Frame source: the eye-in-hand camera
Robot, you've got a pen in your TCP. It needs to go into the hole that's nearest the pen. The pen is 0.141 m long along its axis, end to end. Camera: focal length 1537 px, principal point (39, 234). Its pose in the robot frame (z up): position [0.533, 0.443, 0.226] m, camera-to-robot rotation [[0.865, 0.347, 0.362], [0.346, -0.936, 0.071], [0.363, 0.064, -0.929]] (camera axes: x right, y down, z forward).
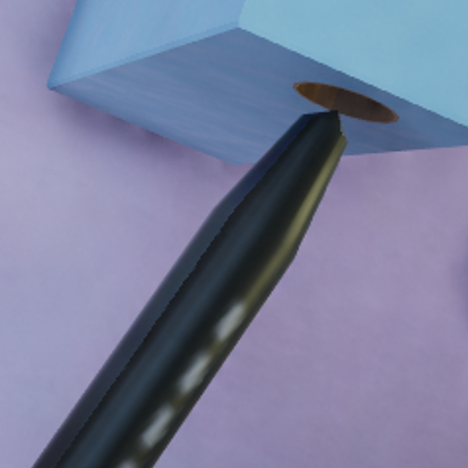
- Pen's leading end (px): (338, 109)
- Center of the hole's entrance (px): (345, 102)
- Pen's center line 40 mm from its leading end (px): (130, 411)
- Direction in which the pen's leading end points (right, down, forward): [0.57, -0.81, 0.13]
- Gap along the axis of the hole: 2 mm
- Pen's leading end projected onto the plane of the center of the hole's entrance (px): (345, 90)
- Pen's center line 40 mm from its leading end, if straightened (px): (214, 456)
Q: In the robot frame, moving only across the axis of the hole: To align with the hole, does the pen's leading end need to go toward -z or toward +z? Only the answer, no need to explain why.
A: -z
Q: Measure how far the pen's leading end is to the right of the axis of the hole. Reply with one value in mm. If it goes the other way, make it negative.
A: -1
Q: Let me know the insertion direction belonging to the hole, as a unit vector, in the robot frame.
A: [0.00, 1.00, 0.00]
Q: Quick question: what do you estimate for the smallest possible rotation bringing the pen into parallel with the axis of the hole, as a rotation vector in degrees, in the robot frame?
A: [-2, 0, 15]
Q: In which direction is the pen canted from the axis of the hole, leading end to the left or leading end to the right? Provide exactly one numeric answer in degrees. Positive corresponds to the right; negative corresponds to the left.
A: 14
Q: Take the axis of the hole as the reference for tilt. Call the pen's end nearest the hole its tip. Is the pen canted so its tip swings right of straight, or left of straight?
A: Right
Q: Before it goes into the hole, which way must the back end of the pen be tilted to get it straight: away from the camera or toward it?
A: The back end must be tilted 6° away from the camera.
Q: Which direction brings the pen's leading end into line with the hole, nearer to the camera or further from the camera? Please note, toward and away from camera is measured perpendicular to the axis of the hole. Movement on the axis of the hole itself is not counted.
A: Further
